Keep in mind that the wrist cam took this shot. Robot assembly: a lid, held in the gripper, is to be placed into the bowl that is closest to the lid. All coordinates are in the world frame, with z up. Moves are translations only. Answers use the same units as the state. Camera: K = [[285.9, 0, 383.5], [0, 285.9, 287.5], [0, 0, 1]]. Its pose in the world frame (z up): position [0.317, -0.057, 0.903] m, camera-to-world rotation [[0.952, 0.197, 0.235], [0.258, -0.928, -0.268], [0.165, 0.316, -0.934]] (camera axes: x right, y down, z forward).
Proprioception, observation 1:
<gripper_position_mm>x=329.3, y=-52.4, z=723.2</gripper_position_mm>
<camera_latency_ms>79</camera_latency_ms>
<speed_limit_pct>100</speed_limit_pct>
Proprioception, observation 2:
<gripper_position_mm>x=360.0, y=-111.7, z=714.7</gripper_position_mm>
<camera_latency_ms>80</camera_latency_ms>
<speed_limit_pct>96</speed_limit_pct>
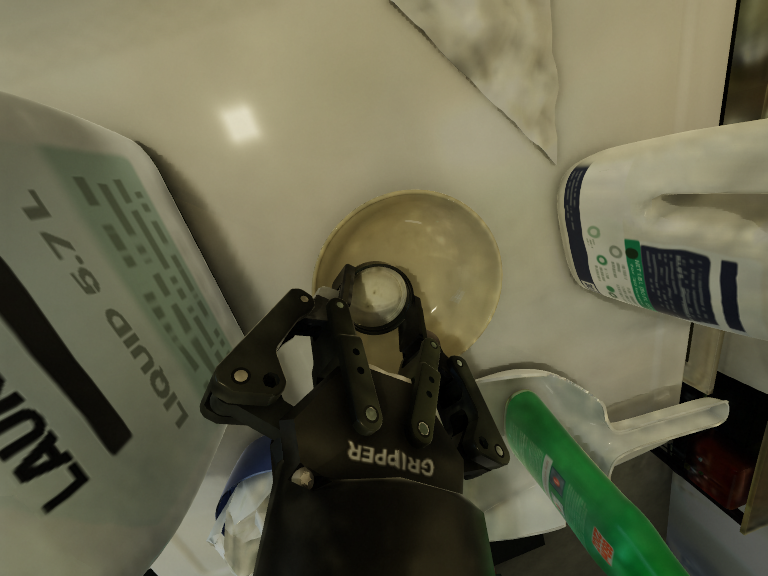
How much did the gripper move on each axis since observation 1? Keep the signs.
x=30.7, y=-59.3, z=-8.5

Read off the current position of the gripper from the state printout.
x=360.0, y=-111.7, z=714.7

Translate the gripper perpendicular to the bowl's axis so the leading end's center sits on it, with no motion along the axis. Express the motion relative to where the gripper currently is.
x=28.2, y=6.0, z=0.0
